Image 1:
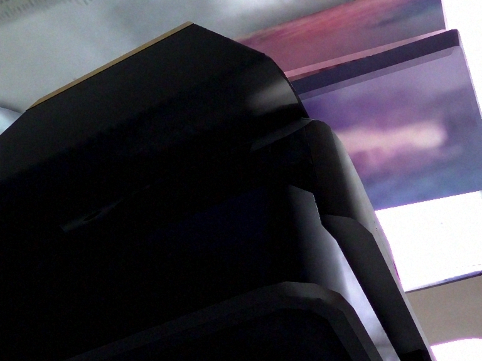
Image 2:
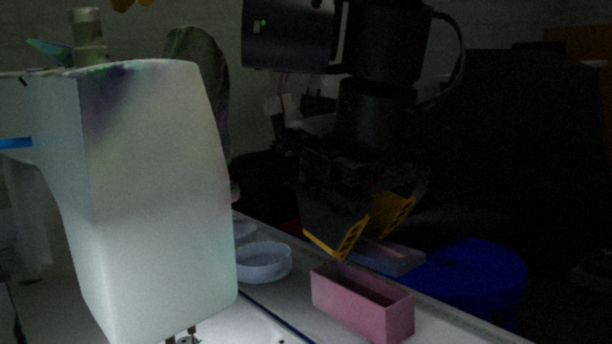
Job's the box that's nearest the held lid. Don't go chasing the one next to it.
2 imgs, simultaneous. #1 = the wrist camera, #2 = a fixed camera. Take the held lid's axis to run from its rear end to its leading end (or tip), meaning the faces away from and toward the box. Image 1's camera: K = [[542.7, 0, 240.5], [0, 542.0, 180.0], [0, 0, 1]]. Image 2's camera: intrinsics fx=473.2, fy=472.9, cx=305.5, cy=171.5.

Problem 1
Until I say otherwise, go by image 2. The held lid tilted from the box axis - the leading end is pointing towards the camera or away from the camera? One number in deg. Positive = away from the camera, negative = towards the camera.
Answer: -1

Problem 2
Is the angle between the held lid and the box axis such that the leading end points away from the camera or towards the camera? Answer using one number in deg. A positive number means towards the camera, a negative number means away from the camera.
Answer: 1

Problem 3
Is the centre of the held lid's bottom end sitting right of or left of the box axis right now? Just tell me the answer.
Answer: Right

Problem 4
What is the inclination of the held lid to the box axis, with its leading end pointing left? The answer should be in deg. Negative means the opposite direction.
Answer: -1

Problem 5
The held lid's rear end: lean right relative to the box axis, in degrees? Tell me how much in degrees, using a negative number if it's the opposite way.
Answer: -1

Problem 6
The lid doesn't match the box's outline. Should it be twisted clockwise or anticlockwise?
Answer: clockwise

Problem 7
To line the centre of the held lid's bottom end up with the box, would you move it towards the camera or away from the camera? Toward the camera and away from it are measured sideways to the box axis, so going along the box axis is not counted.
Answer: Towards

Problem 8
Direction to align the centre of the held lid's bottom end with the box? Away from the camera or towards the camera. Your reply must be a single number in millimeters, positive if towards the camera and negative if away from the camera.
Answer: 2.9
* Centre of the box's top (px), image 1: [288, 124]
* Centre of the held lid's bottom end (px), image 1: [273, 156]
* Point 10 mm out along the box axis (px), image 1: [283, 144]
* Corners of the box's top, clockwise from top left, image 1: [127, 113], [447, 26], [469, 136], [176, 192]
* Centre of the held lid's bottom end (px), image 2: [364, 253]
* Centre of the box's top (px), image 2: [358, 281]
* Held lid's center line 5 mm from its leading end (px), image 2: [364, 247]
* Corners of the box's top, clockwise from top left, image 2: [308, 269], [337, 258], [415, 294], [385, 310]
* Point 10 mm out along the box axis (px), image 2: [357, 270]
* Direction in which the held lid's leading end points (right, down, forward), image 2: [0.08, 0.97, 0.24]
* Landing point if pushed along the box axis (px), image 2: [365, 279]
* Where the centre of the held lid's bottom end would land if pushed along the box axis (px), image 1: [286, 104]
